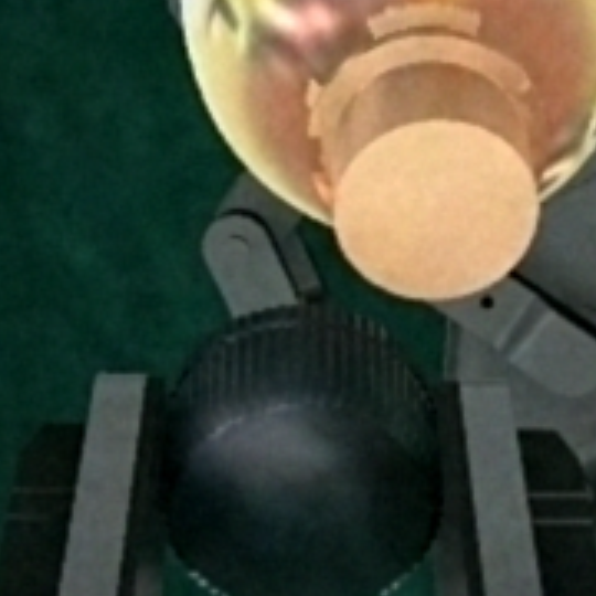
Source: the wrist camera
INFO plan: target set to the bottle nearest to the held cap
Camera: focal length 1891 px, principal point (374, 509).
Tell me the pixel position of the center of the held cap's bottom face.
(301, 423)
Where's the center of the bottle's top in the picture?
(436, 213)
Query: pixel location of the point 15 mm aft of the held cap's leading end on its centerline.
(301, 503)
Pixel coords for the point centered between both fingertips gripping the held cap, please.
(300, 482)
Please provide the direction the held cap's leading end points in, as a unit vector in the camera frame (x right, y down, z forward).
[-0.03, -0.58, 0.82]
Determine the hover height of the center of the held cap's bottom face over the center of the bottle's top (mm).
33.3 mm
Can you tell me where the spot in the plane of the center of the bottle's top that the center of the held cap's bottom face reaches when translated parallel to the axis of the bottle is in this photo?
(298, 260)
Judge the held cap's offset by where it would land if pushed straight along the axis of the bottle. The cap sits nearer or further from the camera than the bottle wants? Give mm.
Further, 5.3 mm.
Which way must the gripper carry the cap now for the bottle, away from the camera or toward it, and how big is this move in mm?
Toward the camera, 5.3 mm.
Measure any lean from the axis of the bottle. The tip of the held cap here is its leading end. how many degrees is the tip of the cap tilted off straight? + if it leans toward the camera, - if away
-4°
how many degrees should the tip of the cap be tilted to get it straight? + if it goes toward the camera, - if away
+4°
